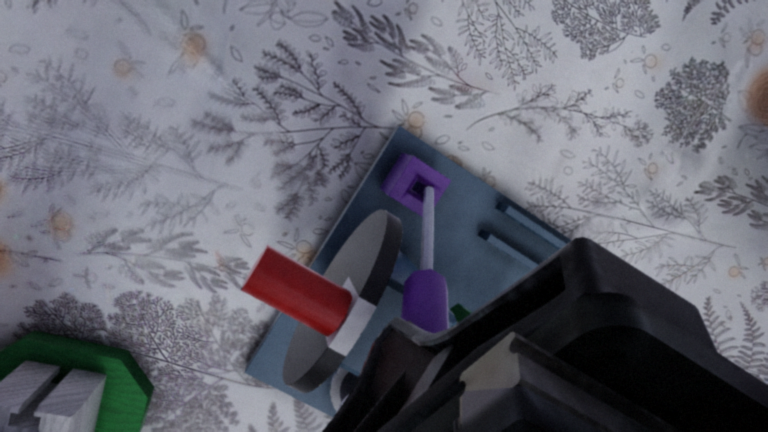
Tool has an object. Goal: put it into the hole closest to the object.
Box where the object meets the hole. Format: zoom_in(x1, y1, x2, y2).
zoom_in(370, 130, 470, 230)
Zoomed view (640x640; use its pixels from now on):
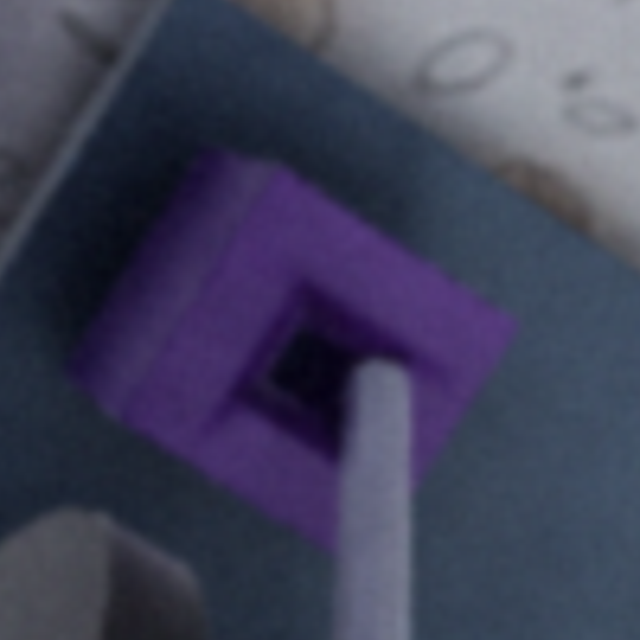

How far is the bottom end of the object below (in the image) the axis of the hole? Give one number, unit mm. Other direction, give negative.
-0.8

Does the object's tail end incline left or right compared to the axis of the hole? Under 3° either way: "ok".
left

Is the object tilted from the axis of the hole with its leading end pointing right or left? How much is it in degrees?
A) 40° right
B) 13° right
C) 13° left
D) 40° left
B

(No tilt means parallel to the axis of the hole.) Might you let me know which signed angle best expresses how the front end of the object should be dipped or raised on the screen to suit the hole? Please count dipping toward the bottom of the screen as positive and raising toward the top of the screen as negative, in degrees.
+20°

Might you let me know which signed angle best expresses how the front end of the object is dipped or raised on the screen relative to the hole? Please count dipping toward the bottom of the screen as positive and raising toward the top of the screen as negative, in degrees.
-20°

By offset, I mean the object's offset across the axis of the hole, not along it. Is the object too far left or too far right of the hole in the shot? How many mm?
Right, 2.0 mm

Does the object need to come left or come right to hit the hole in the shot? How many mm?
Left, 2.0 mm
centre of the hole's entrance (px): (321, 371)
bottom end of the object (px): (377, 378)
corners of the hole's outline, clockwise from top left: (303, 282), (409, 350), (339, 459), (233, 392)
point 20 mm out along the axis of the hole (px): (376, 399)
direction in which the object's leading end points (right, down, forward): [0.09, -0.49, 0.87]

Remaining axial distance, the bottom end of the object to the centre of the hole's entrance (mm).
Unclear from nearly end-on: about 0 to 20 mm. A side view would settle it.
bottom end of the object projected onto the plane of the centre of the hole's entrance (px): (344, 361)
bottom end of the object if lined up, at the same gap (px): (354, 388)
